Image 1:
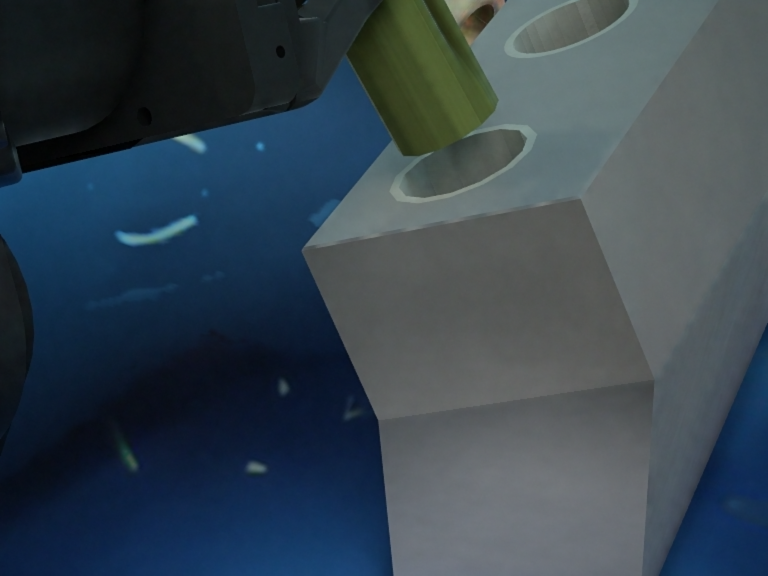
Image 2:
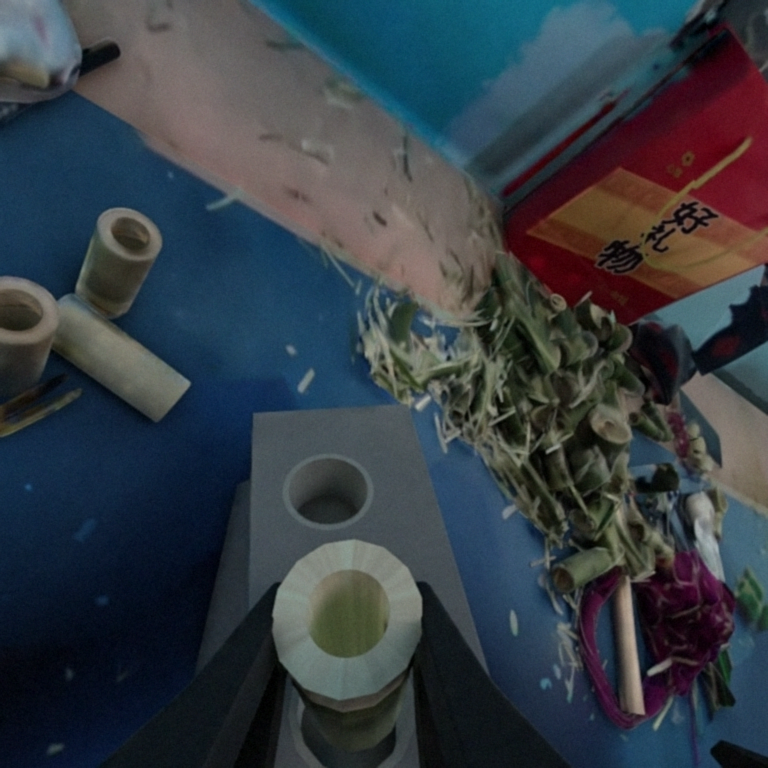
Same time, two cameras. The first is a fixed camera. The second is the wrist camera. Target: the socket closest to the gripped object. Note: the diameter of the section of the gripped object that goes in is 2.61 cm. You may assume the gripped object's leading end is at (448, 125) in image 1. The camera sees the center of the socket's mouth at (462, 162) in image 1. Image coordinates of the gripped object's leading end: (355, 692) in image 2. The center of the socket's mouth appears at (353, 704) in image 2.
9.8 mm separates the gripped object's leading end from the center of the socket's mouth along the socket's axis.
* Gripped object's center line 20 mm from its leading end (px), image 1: (407, 52)
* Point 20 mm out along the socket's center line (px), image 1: (430, 87)
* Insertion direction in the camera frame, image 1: [0.38, 0.85, 0.37]
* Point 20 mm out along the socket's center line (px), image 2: (357, 682)
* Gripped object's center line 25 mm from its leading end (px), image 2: (353, 668)
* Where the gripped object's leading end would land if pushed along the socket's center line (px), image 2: (353, 702)
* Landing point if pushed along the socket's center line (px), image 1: (464, 162)

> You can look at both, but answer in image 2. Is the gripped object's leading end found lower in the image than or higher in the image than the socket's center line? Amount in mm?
0.4 mm higher

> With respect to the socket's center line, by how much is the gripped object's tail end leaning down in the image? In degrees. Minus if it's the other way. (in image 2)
3.5

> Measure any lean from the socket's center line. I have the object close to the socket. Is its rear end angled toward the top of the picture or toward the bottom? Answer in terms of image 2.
Bottom

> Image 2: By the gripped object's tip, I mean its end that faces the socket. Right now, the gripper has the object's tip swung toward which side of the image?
Right

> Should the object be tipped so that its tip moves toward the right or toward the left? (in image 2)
Its tip should move toward the left.
